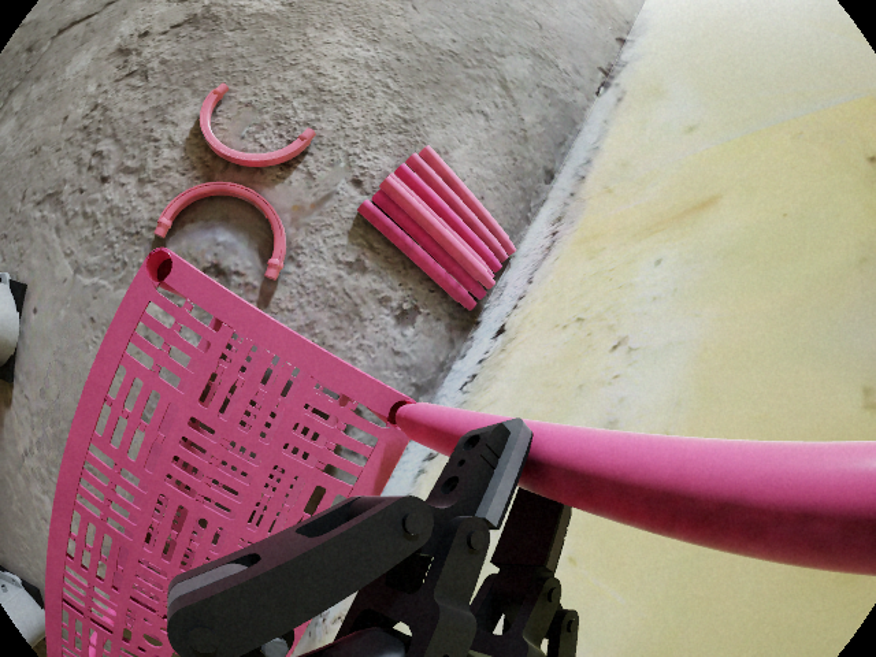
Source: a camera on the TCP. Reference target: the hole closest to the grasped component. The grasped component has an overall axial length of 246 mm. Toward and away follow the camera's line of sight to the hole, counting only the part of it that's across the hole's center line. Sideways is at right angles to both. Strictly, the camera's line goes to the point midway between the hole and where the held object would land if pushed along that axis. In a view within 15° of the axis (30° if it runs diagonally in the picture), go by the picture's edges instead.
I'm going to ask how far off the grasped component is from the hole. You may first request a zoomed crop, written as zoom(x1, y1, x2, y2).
zoom(350, 350, 490, 490)
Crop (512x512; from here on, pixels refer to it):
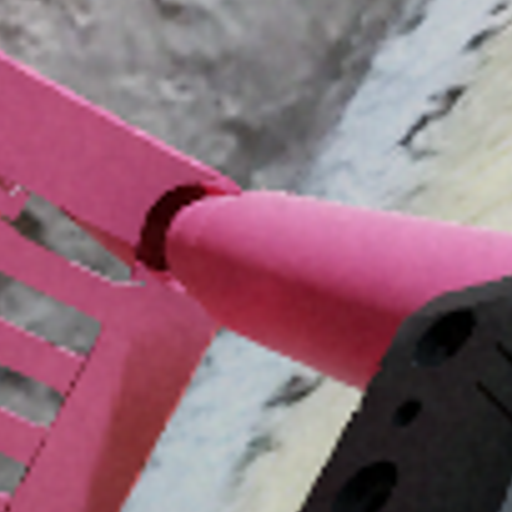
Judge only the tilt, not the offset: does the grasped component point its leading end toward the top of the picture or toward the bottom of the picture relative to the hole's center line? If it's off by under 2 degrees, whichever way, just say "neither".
down
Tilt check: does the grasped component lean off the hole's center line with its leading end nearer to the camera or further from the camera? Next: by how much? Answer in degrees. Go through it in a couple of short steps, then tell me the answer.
Leading end at (211, 247)
50 mm back along its center line: (326, 284)
If it were straight, that would be at (310, 304)
The difference has a component of 3.9 px further from the camera
At about 6.14 px/mm, that's 3.9 / 6.14 = 0.6 mm
Its tail end leans asin(0.6 / 50) = 1° that way, so its leading end points nearer to the camera
Answer: nearer, 1 degree
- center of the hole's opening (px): (194, 238)
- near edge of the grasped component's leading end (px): (171, 223)
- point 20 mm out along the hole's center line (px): (226, 257)
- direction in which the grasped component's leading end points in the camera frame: [-0.42, 0.12, 0.90]
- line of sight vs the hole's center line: 19 degrees
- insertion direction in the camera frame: [-0.37, 0.06, 0.93]
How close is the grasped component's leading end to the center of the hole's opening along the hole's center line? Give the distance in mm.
Can't tell exactly at this size: about 5 to 31 mm. A closer look would help.
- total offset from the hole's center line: 0.6 mm
